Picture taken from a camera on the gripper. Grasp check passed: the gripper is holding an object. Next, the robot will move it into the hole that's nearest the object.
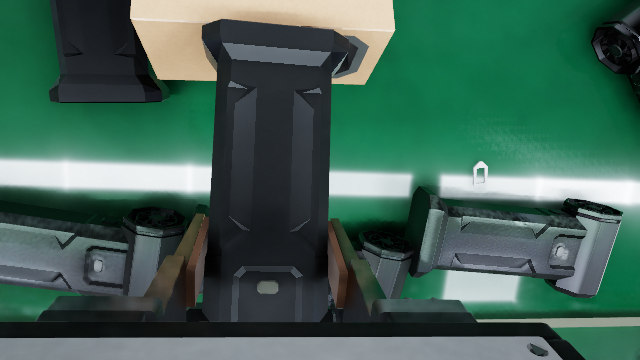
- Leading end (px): (276, 41)
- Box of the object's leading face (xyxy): [202, 18, 346, 60]
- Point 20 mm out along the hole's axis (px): (292, 93)
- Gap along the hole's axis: 5.6 mm
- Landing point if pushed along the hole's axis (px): (275, 30)

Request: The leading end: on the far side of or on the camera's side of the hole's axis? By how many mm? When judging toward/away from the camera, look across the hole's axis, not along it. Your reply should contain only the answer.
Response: Camera's side, 24.3 mm

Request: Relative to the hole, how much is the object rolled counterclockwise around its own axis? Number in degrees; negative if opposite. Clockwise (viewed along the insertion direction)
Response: 0

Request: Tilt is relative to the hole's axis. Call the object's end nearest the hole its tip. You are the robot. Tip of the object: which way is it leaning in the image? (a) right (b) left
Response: a

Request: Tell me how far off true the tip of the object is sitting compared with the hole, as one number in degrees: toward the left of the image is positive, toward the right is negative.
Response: -4°

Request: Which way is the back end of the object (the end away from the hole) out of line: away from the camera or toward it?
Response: Away from the camera

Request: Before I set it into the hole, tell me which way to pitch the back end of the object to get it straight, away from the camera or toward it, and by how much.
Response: Toward the camera by 7°
